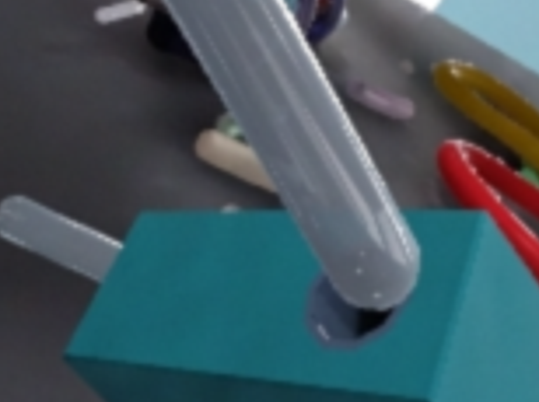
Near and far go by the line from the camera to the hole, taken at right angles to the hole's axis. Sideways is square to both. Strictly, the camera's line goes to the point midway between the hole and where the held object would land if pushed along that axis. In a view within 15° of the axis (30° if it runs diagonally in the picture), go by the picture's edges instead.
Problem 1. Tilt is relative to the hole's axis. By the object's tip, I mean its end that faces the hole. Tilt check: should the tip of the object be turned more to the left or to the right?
right

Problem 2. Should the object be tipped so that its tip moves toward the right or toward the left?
Its tip should move toward the right.

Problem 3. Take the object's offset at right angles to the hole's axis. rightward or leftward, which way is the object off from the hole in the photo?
rightward

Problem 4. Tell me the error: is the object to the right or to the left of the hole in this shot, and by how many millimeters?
To the right, 2 millimeters

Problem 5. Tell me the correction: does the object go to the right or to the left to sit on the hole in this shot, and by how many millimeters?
To the left, 2 millimeters

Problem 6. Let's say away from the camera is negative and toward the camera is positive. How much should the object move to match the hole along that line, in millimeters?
-3 mm

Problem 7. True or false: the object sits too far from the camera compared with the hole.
False
